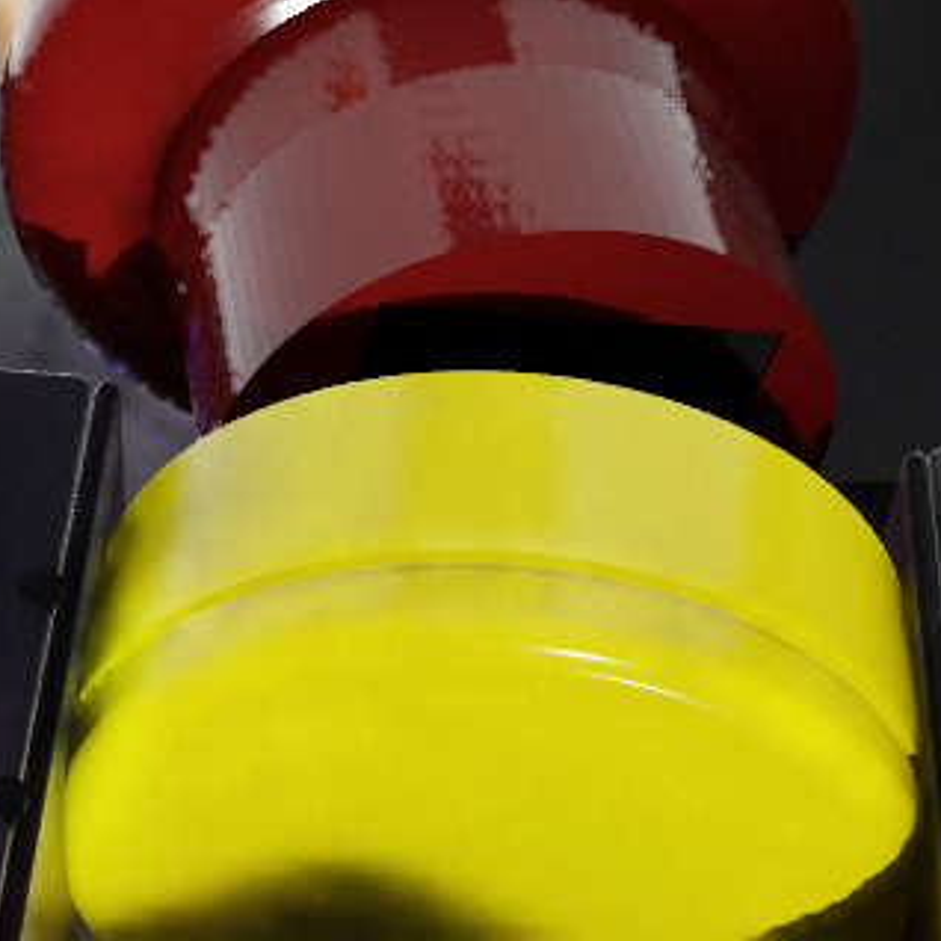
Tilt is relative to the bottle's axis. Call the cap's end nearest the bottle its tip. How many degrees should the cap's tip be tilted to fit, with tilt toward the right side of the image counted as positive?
-13°
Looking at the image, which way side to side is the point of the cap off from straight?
Right
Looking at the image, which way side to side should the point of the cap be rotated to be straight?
Left
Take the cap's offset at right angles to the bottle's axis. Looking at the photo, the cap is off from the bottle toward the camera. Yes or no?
No
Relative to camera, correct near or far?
Near
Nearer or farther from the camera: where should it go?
nearer
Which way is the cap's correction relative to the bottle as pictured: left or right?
Right
